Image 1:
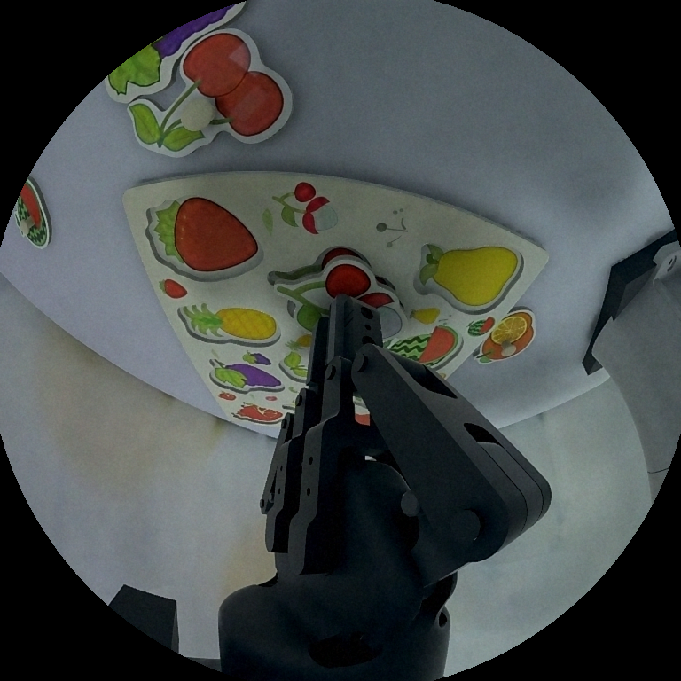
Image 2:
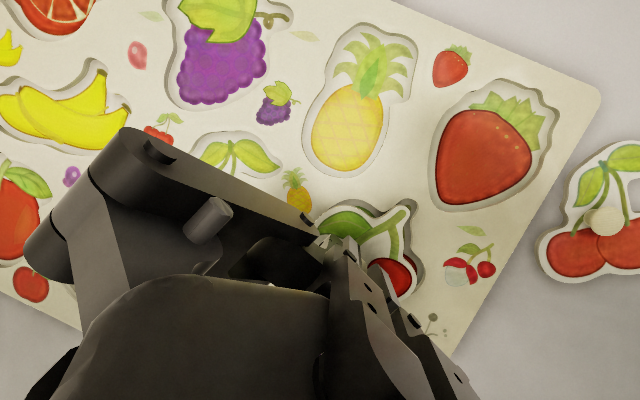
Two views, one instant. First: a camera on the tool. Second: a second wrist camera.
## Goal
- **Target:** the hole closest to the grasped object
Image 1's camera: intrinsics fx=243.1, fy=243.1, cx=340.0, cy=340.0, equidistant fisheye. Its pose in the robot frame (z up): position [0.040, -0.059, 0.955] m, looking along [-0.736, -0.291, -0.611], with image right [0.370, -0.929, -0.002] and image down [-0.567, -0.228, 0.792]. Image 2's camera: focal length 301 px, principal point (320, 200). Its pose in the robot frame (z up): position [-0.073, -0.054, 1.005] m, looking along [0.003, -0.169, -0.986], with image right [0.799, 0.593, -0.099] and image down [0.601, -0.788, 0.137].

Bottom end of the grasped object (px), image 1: (345, 308)
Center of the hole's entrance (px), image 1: (340, 302)
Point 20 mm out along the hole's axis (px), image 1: (340, 331)
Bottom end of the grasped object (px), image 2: (346, 262)
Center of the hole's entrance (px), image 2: (354, 259)
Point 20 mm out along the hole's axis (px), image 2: (355, 274)
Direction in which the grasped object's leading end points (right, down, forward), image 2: [0.12, -0.14, 0.98]
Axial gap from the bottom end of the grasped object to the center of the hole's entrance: 1.2 mm
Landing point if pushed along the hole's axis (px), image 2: (346, 261)
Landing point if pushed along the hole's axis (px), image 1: (344, 306)

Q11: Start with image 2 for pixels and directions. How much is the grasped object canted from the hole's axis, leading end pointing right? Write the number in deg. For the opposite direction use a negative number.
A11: 1

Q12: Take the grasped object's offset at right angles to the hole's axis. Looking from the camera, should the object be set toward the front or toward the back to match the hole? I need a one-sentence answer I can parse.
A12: It should be set toward the front.

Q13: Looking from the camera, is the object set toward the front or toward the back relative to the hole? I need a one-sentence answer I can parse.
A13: It is set toward the back.
